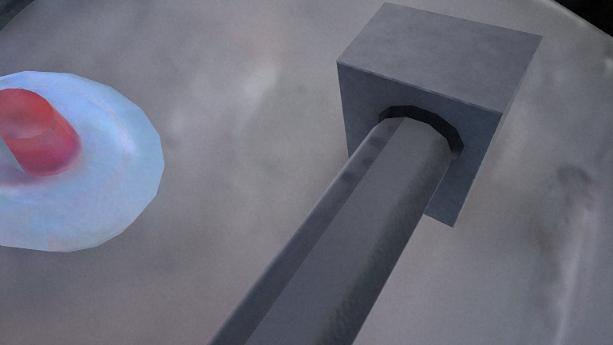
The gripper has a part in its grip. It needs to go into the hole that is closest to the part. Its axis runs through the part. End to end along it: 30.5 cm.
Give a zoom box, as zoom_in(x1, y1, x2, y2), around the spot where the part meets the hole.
zoom_in(240, 25, 560, 345)
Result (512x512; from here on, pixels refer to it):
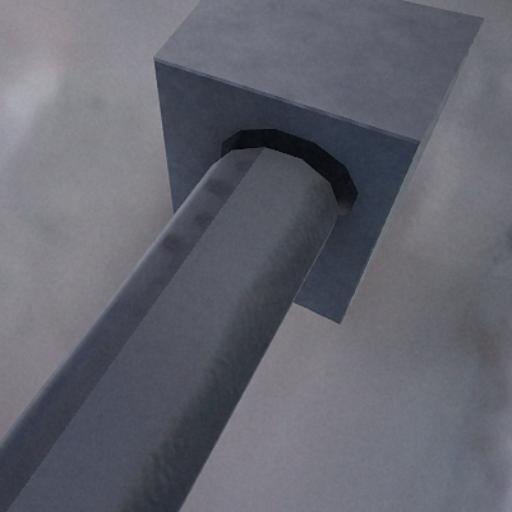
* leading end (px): (270, 197)
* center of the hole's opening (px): (284, 176)
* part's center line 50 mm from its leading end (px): (188, 326)
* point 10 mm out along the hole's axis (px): (268, 202)
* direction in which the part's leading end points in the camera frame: [0.54, -0.65, 0.53]
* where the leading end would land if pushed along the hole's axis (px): (279, 183)
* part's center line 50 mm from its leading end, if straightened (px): (180, 340)
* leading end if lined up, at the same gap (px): (275, 191)

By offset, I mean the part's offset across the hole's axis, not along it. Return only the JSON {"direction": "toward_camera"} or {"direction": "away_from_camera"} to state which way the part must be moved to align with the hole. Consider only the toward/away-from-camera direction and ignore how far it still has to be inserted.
{"direction": "toward_camera"}

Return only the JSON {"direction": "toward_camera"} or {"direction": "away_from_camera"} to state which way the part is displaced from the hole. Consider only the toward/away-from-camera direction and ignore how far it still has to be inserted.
{"direction": "away_from_camera"}

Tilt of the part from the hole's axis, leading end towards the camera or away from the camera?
away

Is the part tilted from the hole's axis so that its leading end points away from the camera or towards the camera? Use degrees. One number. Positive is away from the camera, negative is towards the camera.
11
